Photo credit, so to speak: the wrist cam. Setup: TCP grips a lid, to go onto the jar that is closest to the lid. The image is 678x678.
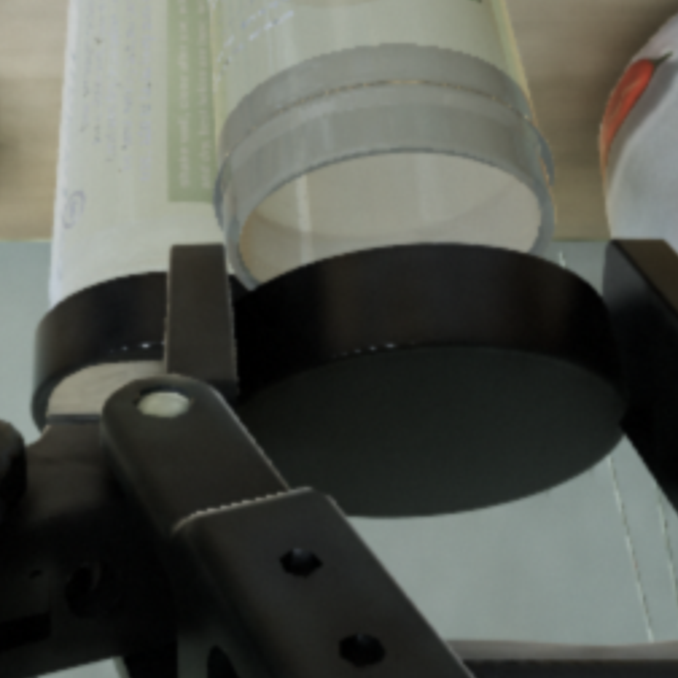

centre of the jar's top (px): [388, 244]
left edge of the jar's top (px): [225, 263]
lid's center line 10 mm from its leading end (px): [414, 420]
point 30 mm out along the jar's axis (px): [419, 446]
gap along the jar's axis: 18.3 mm
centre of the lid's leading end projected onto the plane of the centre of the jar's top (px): [385, 230]

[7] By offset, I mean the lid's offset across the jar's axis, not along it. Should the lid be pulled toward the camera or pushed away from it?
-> pushed

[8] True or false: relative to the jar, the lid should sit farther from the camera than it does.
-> True

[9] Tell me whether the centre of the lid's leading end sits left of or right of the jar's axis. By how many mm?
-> 0.1 mm left

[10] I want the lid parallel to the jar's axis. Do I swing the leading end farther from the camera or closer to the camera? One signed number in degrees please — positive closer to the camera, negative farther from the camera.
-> -1

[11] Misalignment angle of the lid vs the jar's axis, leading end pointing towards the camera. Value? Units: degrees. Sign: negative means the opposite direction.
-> 1

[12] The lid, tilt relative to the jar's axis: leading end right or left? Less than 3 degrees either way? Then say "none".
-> none
